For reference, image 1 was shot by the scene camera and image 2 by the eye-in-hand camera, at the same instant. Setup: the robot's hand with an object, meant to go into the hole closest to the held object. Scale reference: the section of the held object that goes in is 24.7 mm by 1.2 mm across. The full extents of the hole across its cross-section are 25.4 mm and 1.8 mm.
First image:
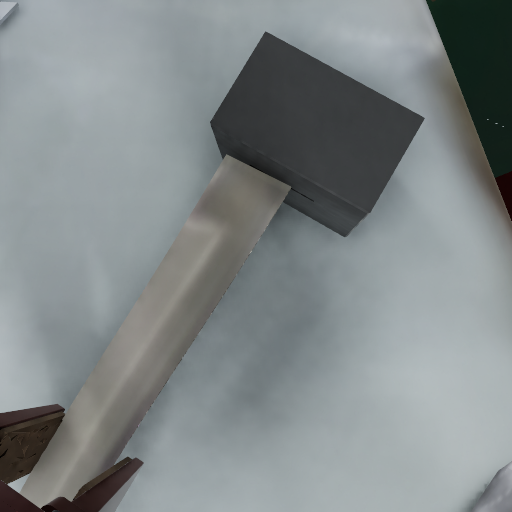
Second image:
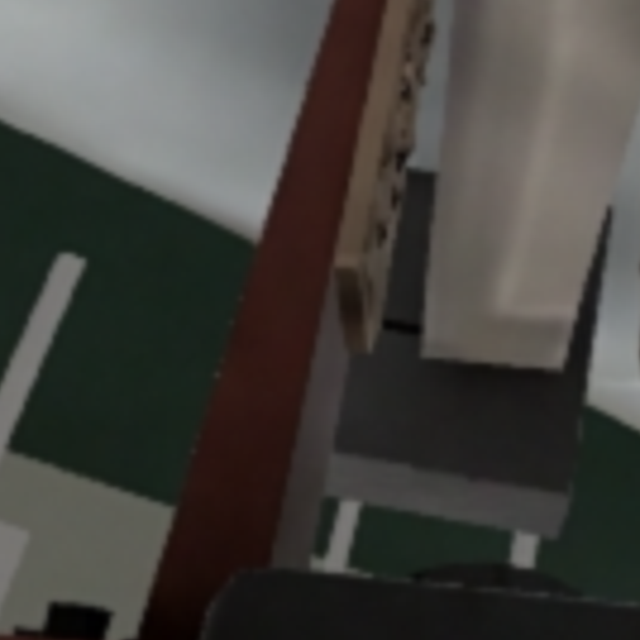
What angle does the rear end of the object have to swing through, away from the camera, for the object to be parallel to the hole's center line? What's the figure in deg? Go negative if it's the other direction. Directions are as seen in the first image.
-2

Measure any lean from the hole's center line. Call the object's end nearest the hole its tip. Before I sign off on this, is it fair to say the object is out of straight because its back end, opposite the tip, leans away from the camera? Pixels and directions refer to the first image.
Yes

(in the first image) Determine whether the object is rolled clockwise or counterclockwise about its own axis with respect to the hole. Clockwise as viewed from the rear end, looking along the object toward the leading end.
counterclockwise

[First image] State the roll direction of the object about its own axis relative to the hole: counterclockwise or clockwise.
counterclockwise

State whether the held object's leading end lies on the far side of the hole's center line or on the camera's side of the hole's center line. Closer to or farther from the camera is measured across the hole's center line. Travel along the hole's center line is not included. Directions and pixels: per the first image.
camera's side

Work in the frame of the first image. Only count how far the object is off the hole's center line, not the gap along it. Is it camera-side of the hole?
Yes.

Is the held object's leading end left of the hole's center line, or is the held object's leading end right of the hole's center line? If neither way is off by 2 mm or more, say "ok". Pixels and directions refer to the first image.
left

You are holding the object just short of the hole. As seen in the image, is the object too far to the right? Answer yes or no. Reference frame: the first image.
No

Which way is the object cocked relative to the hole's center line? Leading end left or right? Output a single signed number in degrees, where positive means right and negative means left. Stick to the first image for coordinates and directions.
0
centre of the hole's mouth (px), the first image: [281, 182]
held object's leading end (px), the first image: [259, 169]
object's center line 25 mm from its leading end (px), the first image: [221, 233]
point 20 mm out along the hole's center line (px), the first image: [251, 233]
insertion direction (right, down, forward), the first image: [0.51, -0.86, 0.07]
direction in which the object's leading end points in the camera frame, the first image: [0.51, -0.86, 0.03]
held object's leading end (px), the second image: [492, 361]
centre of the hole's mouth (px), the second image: [449, 336]
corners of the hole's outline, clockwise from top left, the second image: [381, 318], [520, 343], [519, 354], [378, 328]
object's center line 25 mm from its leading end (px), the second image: [500, 306]
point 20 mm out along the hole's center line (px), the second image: [450, 295]
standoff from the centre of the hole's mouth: 0.03 cm
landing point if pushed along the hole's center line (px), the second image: [492, 361]
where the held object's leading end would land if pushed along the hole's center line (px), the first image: [260, 168]
